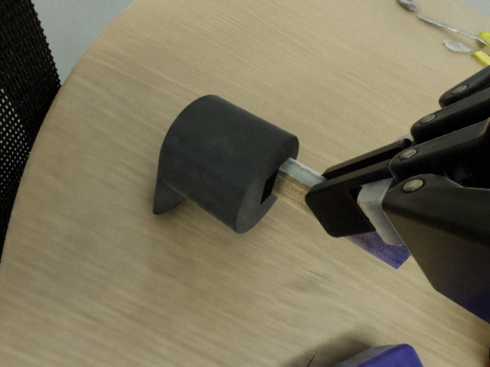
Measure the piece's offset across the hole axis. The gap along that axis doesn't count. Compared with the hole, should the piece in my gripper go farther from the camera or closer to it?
It should go farther from the camera.

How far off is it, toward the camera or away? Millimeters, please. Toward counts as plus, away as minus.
+5 mm

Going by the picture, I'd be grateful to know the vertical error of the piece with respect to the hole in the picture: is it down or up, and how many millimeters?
Up, 7 mm

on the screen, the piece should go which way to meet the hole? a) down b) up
a
